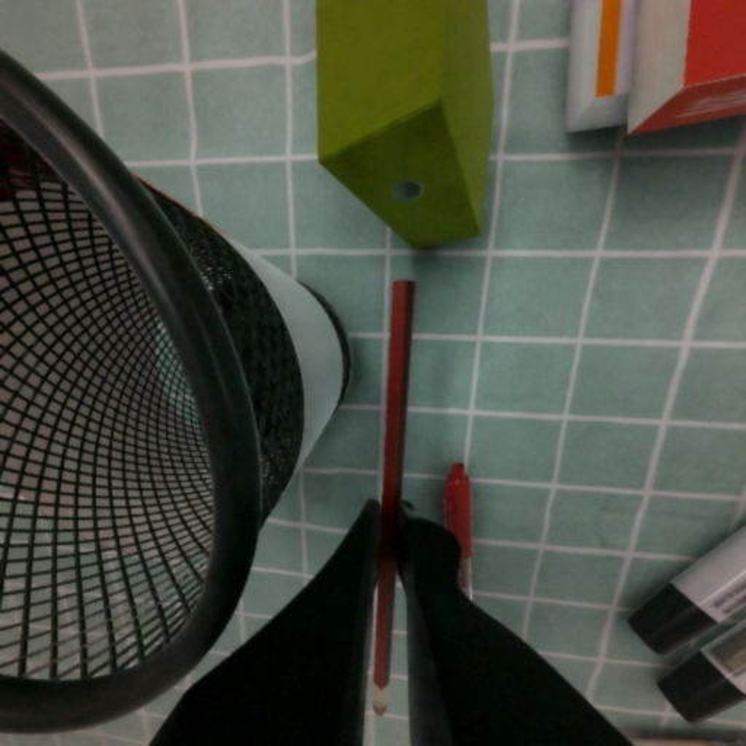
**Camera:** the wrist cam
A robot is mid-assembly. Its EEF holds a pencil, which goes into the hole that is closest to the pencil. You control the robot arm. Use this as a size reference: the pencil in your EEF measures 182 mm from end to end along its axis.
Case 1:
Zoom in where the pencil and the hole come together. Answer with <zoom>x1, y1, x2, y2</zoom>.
<zoom>280, 110, 570, 400</zoom>
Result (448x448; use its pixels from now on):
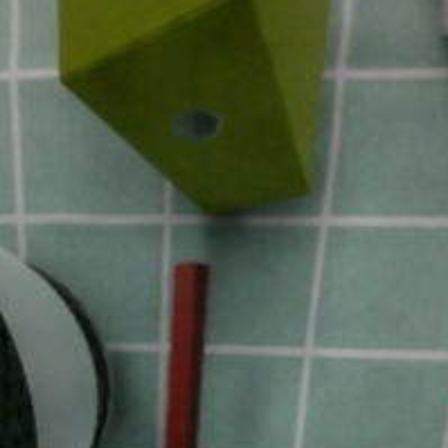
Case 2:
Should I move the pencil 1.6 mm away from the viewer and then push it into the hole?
No. That move goes the wrong way. Move the pencil 1.6 mm toward the viewer. Then slide it straight in.
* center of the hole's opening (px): (197, 126)
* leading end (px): (191, 266)
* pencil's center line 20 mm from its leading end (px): (185, 365)
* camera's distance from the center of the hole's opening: 8.3 cm
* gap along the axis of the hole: 24.5 mm
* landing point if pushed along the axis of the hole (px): (198, 131)
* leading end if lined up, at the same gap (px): (190, 265)
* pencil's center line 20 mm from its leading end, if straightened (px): (186, 365)
